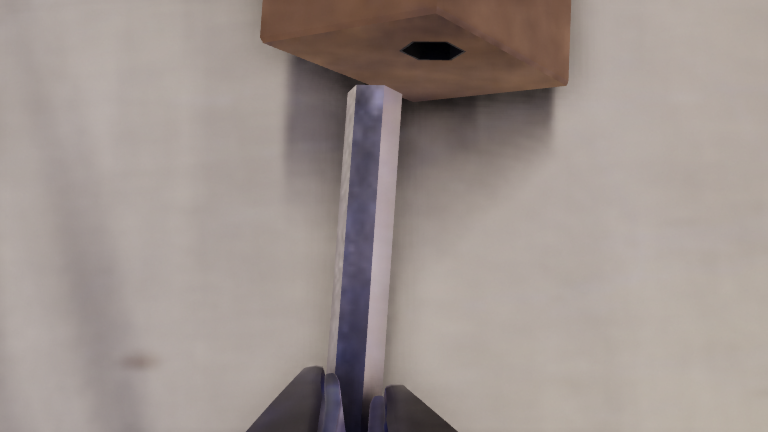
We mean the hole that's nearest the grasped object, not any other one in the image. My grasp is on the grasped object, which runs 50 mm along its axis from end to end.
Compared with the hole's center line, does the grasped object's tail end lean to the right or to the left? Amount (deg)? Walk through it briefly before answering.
Leading end at (374, 93)
30 mm back along its center line: (352, 398)
If it were straight, that would be at (357, 397)
The difference has a component of 3.9 px to the left
At about 10.45 px/mm, that's 3.9 / 10.45 = 0.4 mm
Its tail end leans asin(0.4 / 30) = 1° that way, so its leading end points to the right
=> 1° left
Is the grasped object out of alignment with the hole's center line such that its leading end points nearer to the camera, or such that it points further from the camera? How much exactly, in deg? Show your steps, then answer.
If it were straight, the grasped object would be seen about 76° from end-on
It's seen about 73° from end-on
Its tail end leans 76 - 73 = 3° nearer to the camera, so its leading end points further from the camera
=> 3° further
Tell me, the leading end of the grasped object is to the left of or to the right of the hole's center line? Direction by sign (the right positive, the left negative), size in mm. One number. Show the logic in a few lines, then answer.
Leading end at (374, 93), hole at (432, 51)
Gap along the axis ≈ 5.7 mm
Pushed straight in, it lands at (378, 38)
Its miss has a component of 54.9 px to the left
Scale that way ≈ 9.75 px/mm
Offset = 54.9 / 9.75 = 5.6 mm
=> -5.6
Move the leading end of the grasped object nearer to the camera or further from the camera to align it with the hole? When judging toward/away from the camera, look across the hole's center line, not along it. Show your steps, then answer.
Leading end at (374, 93), hole at (432, 51)
Gap along the axis ≈ 5.7 mm
Pushed straight in, it lands at (378, 38)
Its miss has a component of 10.4 px nearer to the camera
Scale that way ≈ 2.85 px/mm
Offset = 10.4 / 2.85 = 3.6 mm
=> Further
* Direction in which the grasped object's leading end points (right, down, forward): [0.07, -0.99, 0.16]
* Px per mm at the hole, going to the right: 9.6
